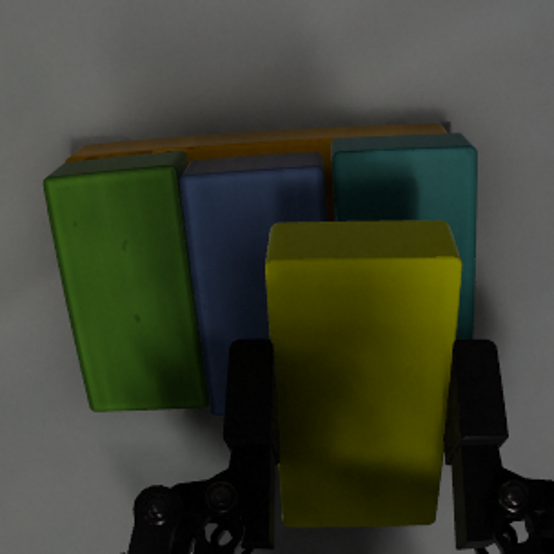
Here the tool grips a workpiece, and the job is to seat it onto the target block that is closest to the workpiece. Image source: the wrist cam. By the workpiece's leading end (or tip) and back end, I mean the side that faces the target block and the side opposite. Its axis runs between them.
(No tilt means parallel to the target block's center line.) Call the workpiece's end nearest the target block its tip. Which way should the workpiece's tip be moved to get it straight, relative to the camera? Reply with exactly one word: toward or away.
away
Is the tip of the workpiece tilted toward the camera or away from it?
toward
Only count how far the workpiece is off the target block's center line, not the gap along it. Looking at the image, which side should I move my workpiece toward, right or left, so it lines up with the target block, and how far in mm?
Left, 19.9 mm
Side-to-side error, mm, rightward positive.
19.9 mm
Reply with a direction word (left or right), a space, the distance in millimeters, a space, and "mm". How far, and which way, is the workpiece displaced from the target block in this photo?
right 19.9 mm
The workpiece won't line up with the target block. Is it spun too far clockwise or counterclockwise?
It's spun 1.9° too far clockwise.
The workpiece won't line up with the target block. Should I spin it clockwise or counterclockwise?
Spin it 1.9° counterclockwise.
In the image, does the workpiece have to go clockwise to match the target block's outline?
No.
